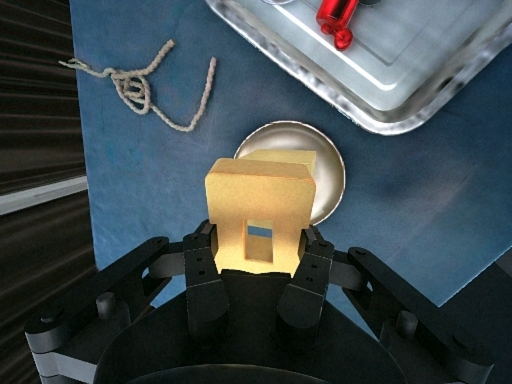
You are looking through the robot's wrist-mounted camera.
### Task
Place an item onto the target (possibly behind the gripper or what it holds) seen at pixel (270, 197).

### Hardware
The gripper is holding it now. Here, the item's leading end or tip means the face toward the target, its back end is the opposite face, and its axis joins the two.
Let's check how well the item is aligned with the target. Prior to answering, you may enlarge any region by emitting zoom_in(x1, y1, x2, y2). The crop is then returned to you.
zoom_in(180, 120, 360, 300)
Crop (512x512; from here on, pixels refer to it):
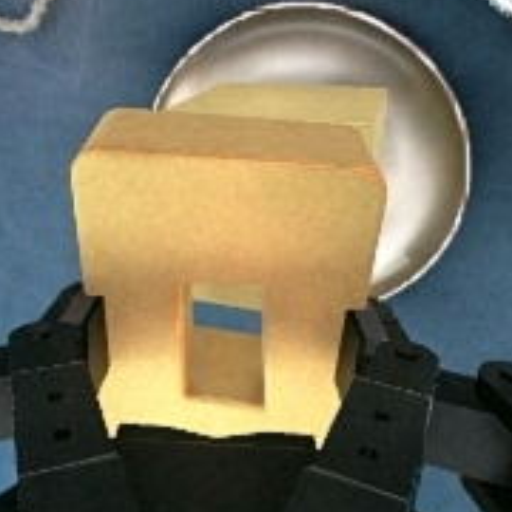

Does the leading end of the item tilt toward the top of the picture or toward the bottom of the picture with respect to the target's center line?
up

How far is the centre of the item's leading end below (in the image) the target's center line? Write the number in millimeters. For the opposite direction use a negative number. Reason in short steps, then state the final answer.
Leading end at (225, 278), target at (256, 221)
Gap along the axis ≈ 26.7 mm
Pushed straight on, it lands at (250, 241)
Its miss has a component of 20.9 px toward the bottom of the picture
Scale that way ≈ 2.71 px/mm
Offset = 20.9 / 2.71 = 7.7 mm
=> 7.7

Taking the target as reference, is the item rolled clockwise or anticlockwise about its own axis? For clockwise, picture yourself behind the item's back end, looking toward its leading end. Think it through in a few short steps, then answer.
Across its leading end, its midline runs from (112, 272) to (339, 284)
Matched to the target, that would run from (113, 278) to (339, 277)
So it's rolled about 4° clockwise
=> clockwise

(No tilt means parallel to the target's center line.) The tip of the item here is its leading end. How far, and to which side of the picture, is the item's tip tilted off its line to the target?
17° to the left

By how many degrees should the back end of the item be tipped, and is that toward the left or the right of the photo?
17°, toward the left.

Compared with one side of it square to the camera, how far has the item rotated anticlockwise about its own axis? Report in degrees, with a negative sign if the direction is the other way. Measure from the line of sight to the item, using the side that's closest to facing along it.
1

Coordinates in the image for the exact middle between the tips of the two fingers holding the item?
(224, 308)

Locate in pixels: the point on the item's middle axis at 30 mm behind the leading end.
(220, 349)

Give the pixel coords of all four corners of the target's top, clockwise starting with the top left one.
(154, 111), (374, 124), (357, 330), (165, 296)

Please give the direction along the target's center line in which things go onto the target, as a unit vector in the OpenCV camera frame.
[0.34, -0.35, 0.88]

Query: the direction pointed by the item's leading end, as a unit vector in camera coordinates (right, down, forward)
[0.05, -0.48, 0.88]

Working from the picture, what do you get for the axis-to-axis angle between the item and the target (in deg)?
18°
